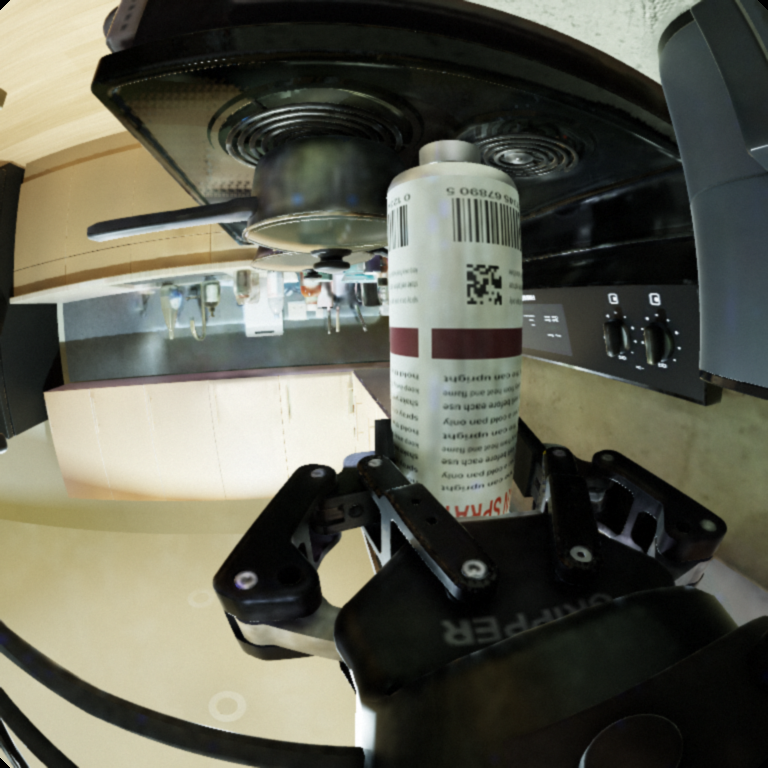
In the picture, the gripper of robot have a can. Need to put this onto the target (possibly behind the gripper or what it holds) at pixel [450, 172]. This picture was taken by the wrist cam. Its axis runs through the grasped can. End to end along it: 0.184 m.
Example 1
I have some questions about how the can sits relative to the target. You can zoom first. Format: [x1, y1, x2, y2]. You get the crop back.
[210, 0, 600, 390]
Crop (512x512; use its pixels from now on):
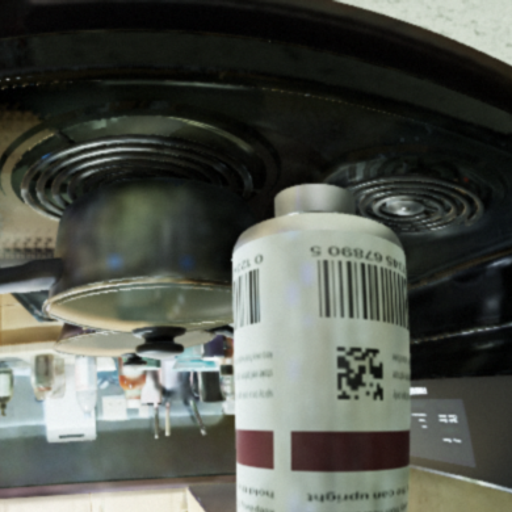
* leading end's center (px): (317, 241)
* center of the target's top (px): (316, 226)
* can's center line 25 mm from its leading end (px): (321, 317)
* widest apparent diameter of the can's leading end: 162 px
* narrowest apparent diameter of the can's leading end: 53 px
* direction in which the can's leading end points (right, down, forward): [-0.02, -0.98, -0.19]
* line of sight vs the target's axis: 68.7°
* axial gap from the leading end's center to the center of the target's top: 7.0 mm
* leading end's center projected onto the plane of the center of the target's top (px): (316, 221)
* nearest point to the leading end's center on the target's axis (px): (317, 246)
